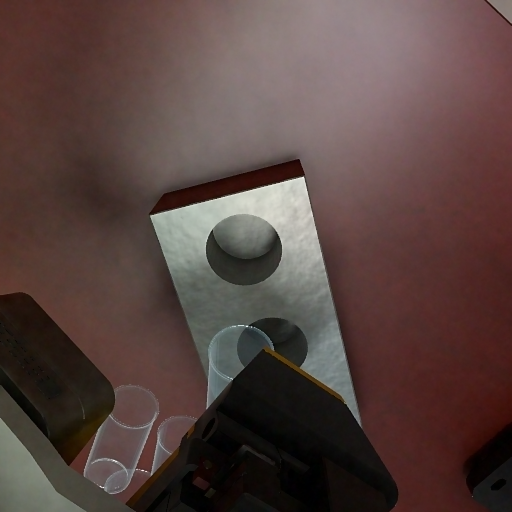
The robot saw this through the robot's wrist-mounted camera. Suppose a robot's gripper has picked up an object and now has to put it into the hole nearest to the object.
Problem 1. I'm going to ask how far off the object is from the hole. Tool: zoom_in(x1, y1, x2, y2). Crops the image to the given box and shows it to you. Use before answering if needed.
zoom_in(120, 270, 340, 490)
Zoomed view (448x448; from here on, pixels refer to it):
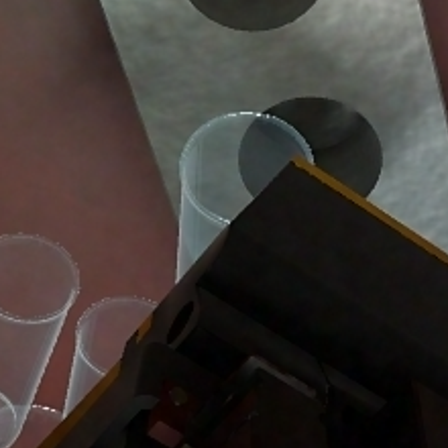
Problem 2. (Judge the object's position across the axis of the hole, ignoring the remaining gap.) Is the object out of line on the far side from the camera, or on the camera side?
On the far side from the camera, 1.0 mm.
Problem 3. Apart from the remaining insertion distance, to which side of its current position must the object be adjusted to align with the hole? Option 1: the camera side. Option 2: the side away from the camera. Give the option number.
1
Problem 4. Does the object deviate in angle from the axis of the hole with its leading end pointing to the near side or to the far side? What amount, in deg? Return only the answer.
0°
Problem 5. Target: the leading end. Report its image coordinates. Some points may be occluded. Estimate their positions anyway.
[247, 169]
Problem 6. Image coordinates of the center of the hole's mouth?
[310, 160]
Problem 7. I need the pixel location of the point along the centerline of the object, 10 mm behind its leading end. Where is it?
[245, 193]
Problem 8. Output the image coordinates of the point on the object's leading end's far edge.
[246, 226]
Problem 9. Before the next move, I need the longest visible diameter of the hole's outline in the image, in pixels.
145 px
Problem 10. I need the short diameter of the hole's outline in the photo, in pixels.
124 px
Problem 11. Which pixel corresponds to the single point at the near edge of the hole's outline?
[312, 96]
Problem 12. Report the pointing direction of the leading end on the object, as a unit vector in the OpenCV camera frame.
[0.01, -0.37, 0.93]
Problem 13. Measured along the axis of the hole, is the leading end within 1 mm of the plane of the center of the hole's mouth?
No
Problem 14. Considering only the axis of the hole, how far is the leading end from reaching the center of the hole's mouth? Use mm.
2.9 mm
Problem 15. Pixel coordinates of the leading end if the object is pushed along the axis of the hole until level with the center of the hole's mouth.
[247, 163]
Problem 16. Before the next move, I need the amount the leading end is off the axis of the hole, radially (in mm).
15.0 mm
